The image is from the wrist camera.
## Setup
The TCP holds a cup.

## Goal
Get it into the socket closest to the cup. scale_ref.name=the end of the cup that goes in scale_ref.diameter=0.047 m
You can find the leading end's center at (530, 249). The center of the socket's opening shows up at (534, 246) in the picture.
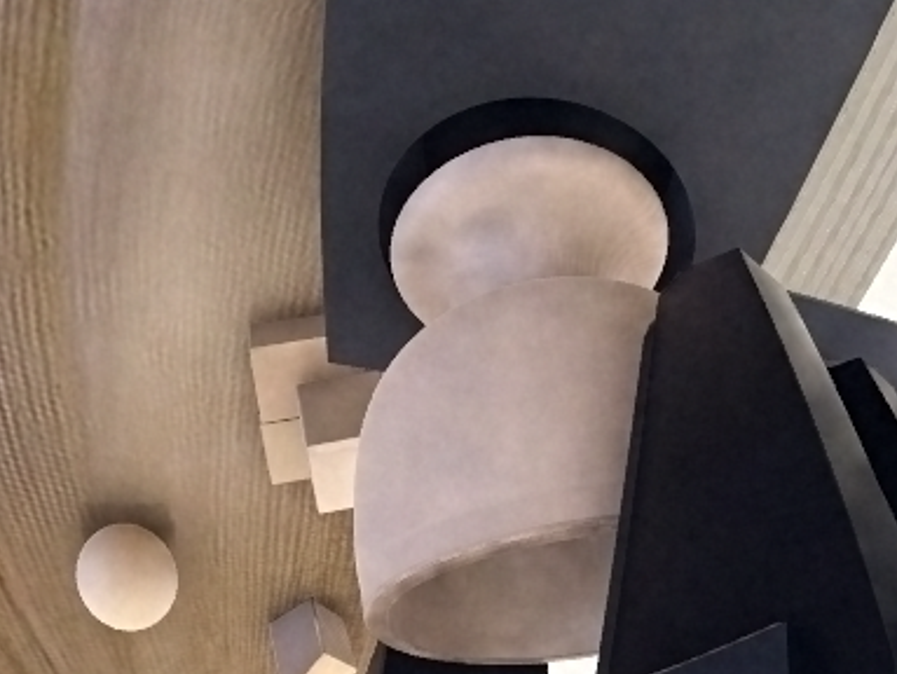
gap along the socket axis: 0.5 cm
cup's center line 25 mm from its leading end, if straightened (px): (514, 359)

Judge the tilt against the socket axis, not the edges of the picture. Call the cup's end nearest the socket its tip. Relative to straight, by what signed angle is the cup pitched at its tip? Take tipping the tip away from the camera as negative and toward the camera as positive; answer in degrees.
+5°

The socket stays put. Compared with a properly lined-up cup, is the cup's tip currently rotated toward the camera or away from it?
The tip is rotated 5° toward the camera.
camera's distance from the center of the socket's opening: 10.5 cm
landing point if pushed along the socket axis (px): (532, 234)

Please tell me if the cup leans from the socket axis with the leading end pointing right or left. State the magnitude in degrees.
11° left

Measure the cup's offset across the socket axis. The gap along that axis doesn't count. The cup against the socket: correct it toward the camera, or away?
away

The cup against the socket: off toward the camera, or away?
toward the camera
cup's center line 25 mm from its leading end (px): (549, 373)
